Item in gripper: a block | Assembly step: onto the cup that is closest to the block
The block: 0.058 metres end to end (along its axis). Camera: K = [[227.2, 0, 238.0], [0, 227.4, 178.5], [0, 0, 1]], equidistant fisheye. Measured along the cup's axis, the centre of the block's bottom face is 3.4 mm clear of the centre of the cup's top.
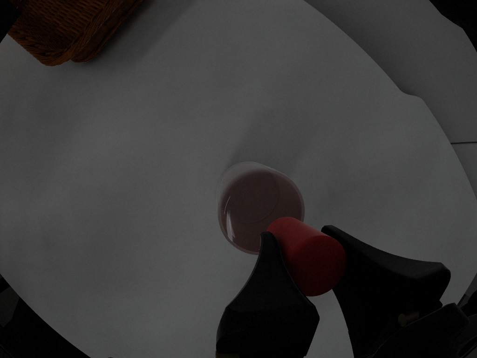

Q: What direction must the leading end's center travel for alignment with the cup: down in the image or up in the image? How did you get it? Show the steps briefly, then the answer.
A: Leading end at (285, 237), cup at (264, 216)
Gap along the axis ≈ 3.4 mm
Pushed straight on, it lands at (284, 235)
Its miss has a component of 20.2 px down in the image
Scale that way ≈ 1.45 px/mm
Offset = 20.2 / 1.45 = 13.9 mm
Final answer: Up

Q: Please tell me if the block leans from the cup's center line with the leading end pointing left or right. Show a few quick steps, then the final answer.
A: Leading end at (285, 237)
50 mm back along its center line: (311, 261)
If it were straight, that would be at (313, 273)
The difference has a component of 3.4 px left
At about 2.04 px/mm, that's 3.4 / 2.04 = 1.7 mm
Its back end leans asin(1.7 / 50) = 2° that way, so its leading end points right
Final answer: Right

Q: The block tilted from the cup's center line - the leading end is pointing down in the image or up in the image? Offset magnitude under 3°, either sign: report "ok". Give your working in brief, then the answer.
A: Leading end at (285, 237)
50 mm back along its center line: (311, 261)
If it were straight, that would be at (313, 273)
The difference has a component of 12.2 px up in the image
At about 1.94 px/mm, that's 12.2 / 1.94 = 6.3 mm
Its back end leans asin(6.3 / 50) = 7° that way, so its leading end points down in the image
Final answer: Down
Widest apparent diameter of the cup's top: 85 px
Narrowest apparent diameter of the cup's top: 80 px
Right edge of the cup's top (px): (304, 214)
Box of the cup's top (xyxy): [221, 174, 304, 255]
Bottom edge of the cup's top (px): (262, 255)
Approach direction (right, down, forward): [-0.07, -0.10, 0.99]
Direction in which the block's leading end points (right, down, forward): [-0.03, 0.03, 1.00]
